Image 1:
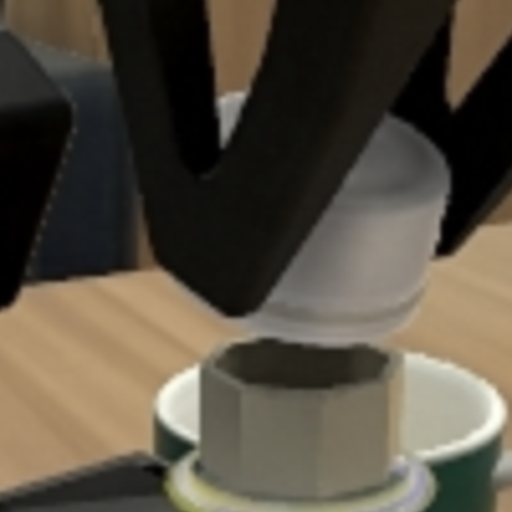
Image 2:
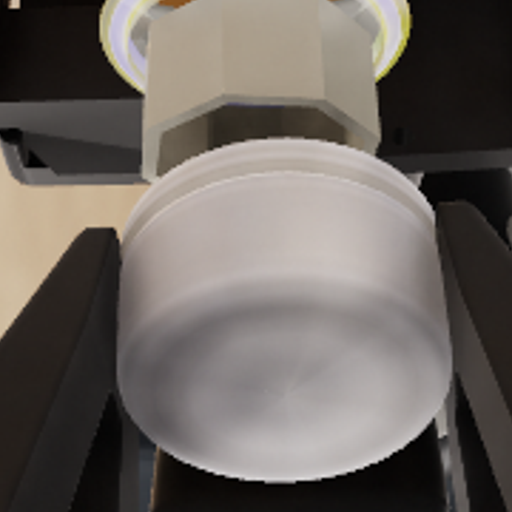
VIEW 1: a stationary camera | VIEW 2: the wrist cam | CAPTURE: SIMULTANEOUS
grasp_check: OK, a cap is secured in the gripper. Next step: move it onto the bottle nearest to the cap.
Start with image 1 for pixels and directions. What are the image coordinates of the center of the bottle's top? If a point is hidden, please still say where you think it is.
(302, 361)

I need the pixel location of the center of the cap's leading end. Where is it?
(291, 272)

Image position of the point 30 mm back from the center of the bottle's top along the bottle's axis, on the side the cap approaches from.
(307, 99)

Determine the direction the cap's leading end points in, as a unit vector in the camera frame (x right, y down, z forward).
[-0.16, 0.76, 0.63]

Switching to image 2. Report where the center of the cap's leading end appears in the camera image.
(281, 260)

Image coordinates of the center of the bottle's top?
(258, 159)

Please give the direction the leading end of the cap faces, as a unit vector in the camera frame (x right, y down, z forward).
[0.00, -0.51, 0.86]

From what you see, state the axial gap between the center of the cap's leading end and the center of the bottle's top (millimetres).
10.9 mm

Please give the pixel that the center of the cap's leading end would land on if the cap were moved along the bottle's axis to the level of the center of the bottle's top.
(277, 159)

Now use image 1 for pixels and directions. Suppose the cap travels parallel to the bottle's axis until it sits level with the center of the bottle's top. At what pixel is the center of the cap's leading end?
(289, 363)

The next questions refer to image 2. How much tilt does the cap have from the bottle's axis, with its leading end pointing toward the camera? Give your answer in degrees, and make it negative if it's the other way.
-18

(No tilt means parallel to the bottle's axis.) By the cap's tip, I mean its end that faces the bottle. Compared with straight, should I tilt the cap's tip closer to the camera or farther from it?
Closer to the camera.

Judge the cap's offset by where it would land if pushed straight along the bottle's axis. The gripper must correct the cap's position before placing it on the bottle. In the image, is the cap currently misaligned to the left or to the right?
To the right

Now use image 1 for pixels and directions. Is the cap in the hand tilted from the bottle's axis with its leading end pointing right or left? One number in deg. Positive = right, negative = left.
-12

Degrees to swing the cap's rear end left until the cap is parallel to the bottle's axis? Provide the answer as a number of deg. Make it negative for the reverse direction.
+12
